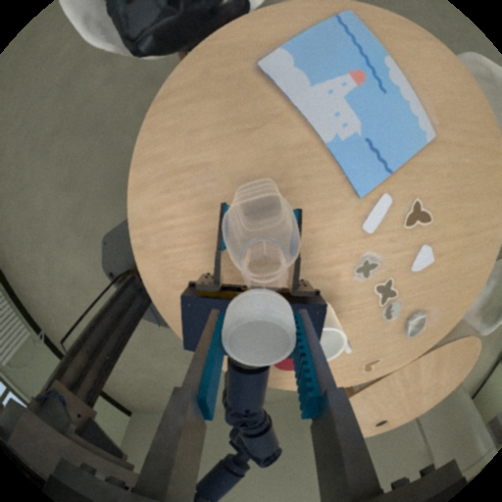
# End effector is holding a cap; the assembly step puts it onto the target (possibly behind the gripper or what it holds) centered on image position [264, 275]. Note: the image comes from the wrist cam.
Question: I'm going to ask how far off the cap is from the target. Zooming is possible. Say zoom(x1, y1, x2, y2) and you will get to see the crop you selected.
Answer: zoom(190, 240, 330, 380)
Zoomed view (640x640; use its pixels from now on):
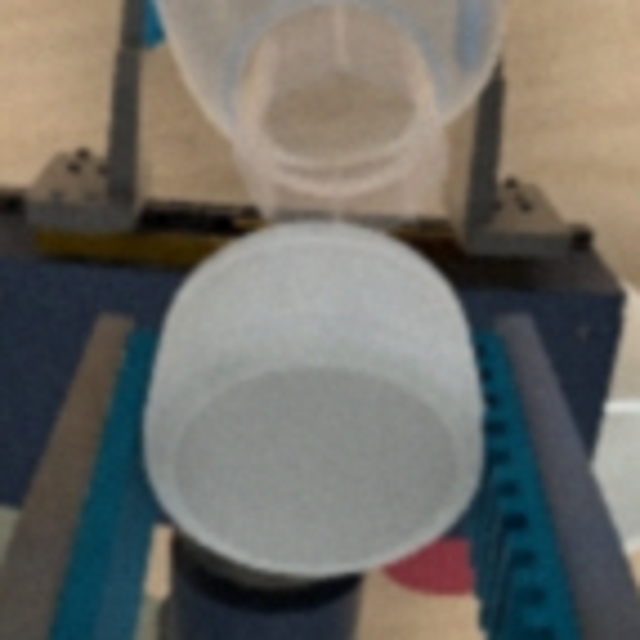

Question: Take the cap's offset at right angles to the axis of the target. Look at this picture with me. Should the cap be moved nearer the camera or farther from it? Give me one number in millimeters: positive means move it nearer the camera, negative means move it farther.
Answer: +8 mm

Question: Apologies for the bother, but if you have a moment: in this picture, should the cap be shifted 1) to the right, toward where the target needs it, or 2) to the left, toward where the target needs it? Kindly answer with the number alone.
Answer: 1

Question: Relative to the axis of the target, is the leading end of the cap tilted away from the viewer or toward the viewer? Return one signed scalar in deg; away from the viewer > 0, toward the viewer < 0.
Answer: 5

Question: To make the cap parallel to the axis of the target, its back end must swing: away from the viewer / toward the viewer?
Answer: away
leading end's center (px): (315, 339)
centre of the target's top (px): (340, 159)
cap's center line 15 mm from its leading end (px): (315, 428)
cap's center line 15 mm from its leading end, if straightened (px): (316, 438)
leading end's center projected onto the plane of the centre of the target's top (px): (314, 209)
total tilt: 5 deg
